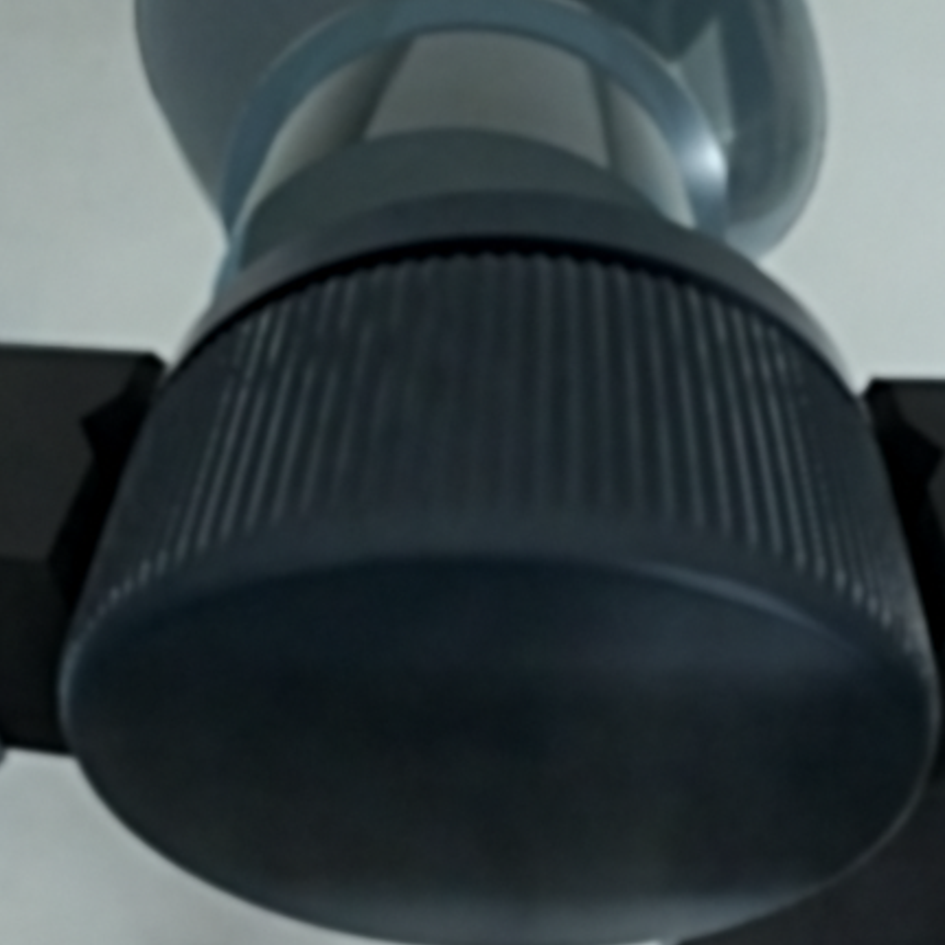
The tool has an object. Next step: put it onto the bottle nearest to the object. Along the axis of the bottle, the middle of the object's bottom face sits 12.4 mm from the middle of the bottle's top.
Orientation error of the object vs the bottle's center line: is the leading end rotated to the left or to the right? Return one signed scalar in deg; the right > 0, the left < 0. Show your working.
Leading end at [508, 506]
10 mm back along its center line: [501, 659]
If it were straight, that would be at [502, 654]
The difference has a component of 0.5 px to the left
At about 21.11 px/mm, that's 0.5 / 21.11 = 0.0 mm
Its back end leans asin(0.0 / 10) = 0° that way
So: 0
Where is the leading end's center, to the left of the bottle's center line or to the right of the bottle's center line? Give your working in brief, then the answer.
Leading end at [508, 506], bottle at [459, 364]
Gap along the axis ≈ 12.4 mm
Pushed straight on, it lands at [512, 367]
Its miss has a component of 53.1 px to the right
Scale that way ≈ 15.88 px/mm
Offset = 53.1 / 15.88 = 3.3 mm
So: right
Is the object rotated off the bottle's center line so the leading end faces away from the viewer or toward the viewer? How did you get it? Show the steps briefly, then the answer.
If it were straight, the object would be seen about 45° from end-on
It's seen about 47° from end-on
Its back end leans 47 - 45 = 2° away from the viewer, so its leading end points toward the viewer
So: toward
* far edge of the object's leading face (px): [488, 699]
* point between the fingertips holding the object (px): [512, 433]
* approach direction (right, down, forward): [0.06, -0.59, 0.81]
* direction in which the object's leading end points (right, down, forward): [0.06, -0.62, 0.78]
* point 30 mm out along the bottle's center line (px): [418, 789]
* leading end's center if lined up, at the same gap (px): [446, 503]
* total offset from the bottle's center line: 3.3 mm
